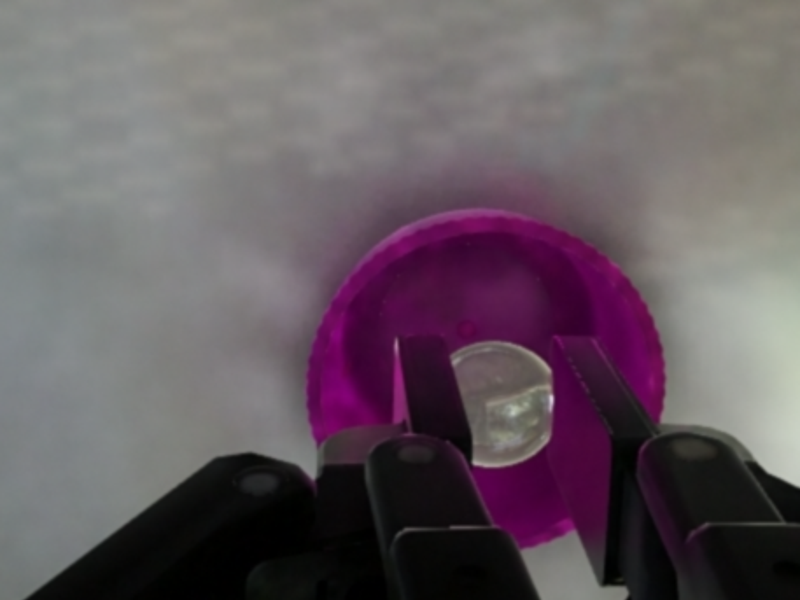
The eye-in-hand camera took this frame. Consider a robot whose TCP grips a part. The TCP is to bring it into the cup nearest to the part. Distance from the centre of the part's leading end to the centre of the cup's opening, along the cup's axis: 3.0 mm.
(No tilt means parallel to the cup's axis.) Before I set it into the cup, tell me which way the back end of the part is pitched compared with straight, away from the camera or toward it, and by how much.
Away from the camera by 3°
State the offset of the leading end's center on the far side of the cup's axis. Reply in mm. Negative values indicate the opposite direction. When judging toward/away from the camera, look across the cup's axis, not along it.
-0.4
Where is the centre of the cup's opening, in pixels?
[486, 393]
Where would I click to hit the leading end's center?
[490, 398]
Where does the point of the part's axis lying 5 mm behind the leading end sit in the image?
[495, 411]
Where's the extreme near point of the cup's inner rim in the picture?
[436, 240]
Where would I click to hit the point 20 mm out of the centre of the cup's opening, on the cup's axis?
[503, 445]
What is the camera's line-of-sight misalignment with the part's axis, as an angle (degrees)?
27°
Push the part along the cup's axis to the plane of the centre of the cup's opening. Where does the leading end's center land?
[488, 391]
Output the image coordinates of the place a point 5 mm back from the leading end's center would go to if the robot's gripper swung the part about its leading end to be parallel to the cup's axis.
[494, 410]
